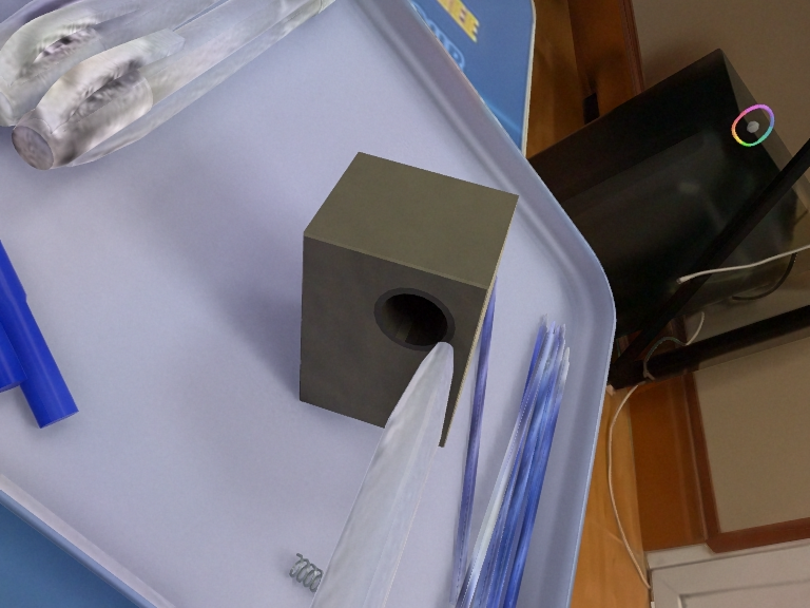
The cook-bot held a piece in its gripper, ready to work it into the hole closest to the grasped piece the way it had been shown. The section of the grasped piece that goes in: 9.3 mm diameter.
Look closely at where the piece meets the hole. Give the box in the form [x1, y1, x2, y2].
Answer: [330, 210, 630, 510]
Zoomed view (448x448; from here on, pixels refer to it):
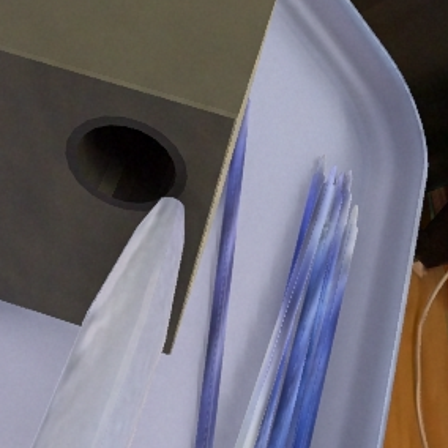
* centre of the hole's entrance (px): [125, 165]
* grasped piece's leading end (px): [171, 205]
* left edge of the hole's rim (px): [76, 146]
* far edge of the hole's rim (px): [113, 198]
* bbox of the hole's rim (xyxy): [75, 125, 176, 203]
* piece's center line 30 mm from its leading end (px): [89, 423]
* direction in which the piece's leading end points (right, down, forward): [0.32, -0.73, 0.60]
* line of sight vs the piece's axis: 55°
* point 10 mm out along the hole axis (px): [101, 222]

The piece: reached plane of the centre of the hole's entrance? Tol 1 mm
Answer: yes
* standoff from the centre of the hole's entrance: 0.7 mm
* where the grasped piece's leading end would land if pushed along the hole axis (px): [173, 201]
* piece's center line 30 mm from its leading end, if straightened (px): [99, 407]

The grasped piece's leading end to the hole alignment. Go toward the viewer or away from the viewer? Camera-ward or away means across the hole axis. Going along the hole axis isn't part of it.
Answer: toward

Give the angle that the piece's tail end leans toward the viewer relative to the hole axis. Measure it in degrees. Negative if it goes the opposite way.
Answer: -8

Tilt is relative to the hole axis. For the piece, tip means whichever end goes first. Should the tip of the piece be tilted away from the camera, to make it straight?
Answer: Yes
